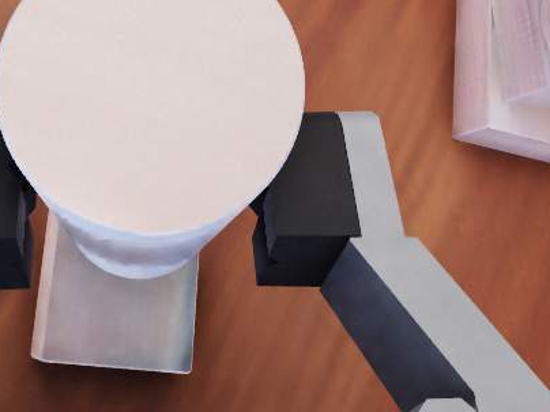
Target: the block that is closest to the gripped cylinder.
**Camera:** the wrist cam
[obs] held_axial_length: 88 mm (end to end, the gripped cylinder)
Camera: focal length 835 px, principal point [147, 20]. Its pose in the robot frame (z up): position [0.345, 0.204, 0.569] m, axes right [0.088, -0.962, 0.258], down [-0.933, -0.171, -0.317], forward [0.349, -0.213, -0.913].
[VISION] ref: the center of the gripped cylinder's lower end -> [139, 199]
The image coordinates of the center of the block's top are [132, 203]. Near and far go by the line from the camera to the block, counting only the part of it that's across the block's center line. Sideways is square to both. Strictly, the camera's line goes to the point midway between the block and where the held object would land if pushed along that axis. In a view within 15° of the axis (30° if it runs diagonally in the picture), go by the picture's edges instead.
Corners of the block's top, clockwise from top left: [78, 47], [212, 69], [192, 375], [39, 362]
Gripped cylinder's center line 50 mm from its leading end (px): [143, 151]
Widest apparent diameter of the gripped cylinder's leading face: 155 px
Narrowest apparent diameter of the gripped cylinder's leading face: 152 px
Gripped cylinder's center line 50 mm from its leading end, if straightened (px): [229, 156]
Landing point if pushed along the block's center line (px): [135, 201]

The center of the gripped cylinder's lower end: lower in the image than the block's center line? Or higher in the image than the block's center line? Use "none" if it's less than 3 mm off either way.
none

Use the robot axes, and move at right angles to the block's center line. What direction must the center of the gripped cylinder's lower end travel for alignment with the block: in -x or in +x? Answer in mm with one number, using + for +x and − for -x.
-0.5

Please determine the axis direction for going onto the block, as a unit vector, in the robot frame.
[0.00, 0.00, -1.00]

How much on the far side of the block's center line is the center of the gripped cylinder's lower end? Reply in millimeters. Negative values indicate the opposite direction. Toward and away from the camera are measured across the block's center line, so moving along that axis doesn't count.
0.6

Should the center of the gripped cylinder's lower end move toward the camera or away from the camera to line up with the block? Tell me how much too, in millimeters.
Toward, 0.6 mm

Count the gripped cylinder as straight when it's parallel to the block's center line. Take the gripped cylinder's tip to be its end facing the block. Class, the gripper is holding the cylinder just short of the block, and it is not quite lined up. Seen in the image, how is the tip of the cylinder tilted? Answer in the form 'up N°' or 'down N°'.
down 6.5°

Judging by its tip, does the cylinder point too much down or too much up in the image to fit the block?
down

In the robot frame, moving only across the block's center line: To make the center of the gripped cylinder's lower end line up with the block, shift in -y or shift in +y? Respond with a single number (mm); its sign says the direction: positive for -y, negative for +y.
-0.4

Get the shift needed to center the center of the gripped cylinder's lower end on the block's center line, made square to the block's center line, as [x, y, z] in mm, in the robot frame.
[-0.5, 0.4, 0.0]

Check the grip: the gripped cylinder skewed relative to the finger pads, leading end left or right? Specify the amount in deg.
Right, 0.5 deg

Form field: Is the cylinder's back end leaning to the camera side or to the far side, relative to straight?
The back end leans 12.3° to the camera side.

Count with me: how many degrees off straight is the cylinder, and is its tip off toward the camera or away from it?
12.3 degrees, away from the camera.
